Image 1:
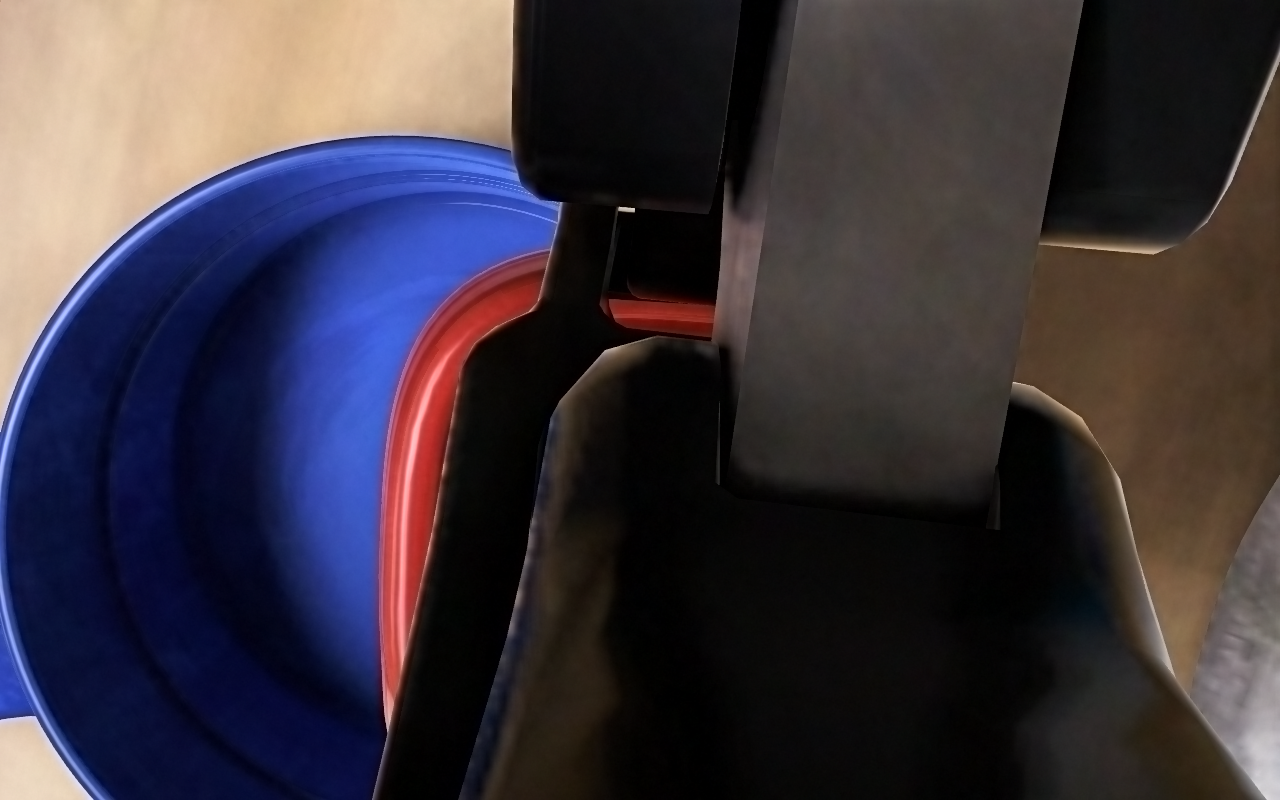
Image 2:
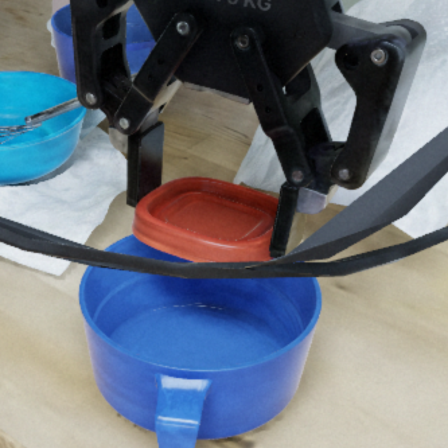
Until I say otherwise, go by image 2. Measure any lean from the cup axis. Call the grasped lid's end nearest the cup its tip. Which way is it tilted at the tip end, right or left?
left
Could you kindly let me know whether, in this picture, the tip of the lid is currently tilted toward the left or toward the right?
The tip is tilted toward the left.
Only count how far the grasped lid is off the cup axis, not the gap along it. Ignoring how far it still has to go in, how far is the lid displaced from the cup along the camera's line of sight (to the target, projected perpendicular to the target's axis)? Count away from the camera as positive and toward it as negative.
+32.1 mm
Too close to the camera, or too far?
Too far.
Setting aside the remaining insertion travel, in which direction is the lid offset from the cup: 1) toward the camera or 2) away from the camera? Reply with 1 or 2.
2
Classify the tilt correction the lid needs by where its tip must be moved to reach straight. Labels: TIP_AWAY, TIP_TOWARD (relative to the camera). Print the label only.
TIP_AWAY
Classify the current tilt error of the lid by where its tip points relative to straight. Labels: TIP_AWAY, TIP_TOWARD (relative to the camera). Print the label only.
TIP_TOWARD
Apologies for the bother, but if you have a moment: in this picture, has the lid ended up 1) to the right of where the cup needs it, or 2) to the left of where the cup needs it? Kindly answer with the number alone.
1
